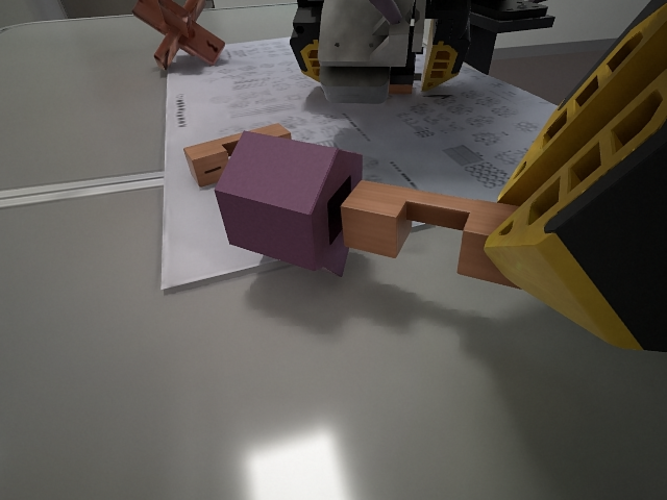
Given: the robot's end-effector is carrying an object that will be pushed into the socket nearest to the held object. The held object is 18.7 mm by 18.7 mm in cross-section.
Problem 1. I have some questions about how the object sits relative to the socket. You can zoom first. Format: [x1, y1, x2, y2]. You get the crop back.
[260, 80, 510, 330]
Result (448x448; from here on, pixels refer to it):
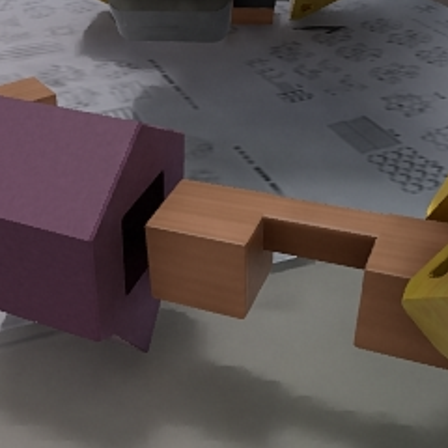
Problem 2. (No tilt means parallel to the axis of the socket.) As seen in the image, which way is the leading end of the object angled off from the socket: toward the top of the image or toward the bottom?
bottom
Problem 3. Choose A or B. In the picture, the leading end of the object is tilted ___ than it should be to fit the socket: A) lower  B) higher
A
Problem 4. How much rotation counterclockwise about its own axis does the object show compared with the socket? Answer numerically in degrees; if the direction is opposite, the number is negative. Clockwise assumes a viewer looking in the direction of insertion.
1
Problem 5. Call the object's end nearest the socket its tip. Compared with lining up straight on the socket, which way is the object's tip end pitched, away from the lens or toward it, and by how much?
Away from the lens, 3°
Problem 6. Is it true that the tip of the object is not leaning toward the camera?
Yes
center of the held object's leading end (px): x=165, y=237
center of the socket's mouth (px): x=144, y=233
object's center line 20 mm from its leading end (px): x=257, y=256
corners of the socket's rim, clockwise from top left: x=163, y=168, x=164, y=245, x=125, y=297, x=121, y=218
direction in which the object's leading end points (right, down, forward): [-0.89, -0.22, 0.39]
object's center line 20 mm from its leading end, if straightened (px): x=257, y=261
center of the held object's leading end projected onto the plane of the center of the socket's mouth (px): x=145, y=232
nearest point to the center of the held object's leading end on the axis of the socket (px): x=164, y=238
